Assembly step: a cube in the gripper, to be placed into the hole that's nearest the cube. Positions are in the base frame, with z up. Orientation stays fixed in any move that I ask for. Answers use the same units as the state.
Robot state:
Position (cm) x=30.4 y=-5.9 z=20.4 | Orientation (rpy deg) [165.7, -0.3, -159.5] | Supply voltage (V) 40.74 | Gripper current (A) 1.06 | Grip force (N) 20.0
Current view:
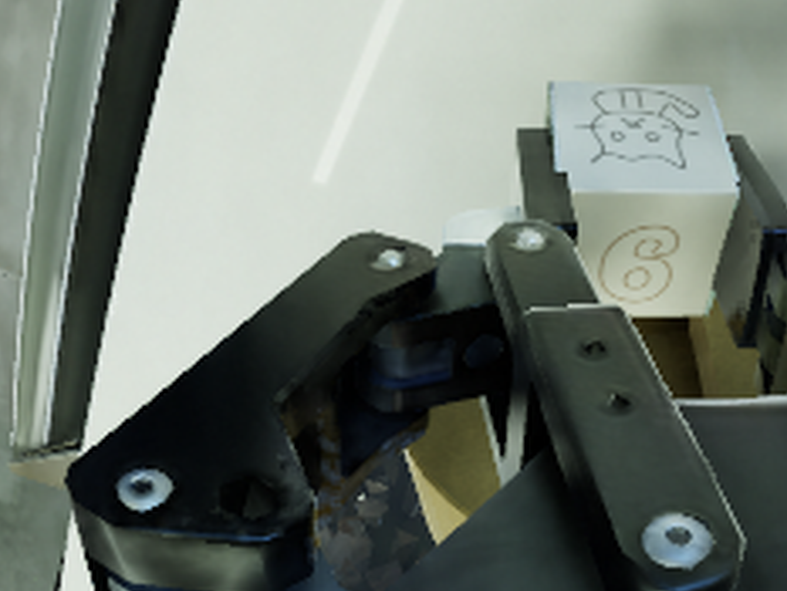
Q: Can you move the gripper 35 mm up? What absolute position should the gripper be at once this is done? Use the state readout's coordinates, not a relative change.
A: x=30.4 y=-5.9 z=23.9
